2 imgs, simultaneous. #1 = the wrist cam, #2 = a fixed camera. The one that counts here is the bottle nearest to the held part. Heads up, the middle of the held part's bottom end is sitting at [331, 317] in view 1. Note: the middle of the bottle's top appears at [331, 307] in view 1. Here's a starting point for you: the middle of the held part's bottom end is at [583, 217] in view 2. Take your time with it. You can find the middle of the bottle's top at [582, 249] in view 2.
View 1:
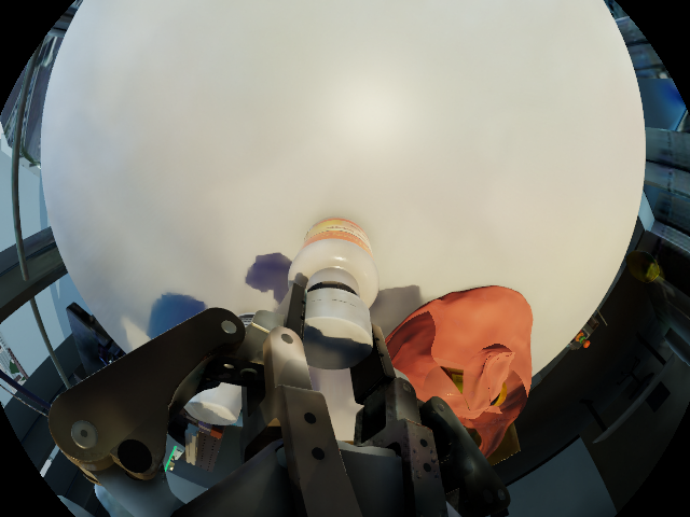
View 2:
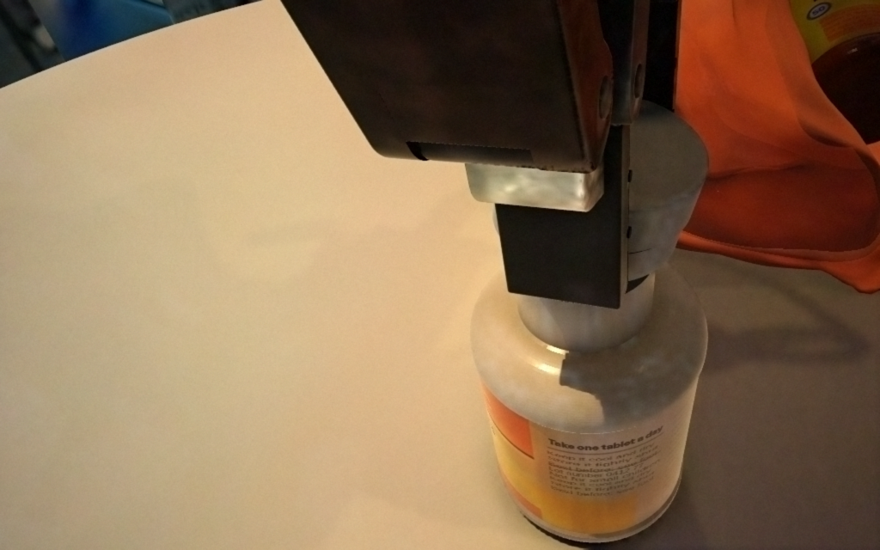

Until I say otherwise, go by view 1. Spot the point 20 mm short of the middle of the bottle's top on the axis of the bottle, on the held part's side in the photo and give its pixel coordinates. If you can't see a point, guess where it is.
[328, 330]
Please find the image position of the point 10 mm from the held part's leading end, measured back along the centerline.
[329, 332]
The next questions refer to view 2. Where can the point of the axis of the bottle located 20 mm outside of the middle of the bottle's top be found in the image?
[580, 176]
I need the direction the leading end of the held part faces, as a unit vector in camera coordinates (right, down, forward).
[-0.03, 0.70, 0.72]
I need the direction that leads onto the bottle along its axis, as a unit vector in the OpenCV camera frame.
[0.17, 0.68, 0.71]
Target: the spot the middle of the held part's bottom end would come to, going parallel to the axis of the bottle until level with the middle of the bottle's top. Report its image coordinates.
[584, 246]
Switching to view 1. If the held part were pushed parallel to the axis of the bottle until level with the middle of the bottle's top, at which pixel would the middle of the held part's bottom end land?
[332, 308]
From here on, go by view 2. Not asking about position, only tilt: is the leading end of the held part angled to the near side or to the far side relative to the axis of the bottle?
Near side
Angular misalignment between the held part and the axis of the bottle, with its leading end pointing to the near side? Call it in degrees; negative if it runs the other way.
2
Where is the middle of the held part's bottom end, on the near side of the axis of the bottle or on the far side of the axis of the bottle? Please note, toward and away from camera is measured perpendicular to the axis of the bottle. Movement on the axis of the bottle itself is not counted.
Far side
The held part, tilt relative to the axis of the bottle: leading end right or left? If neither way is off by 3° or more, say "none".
Left
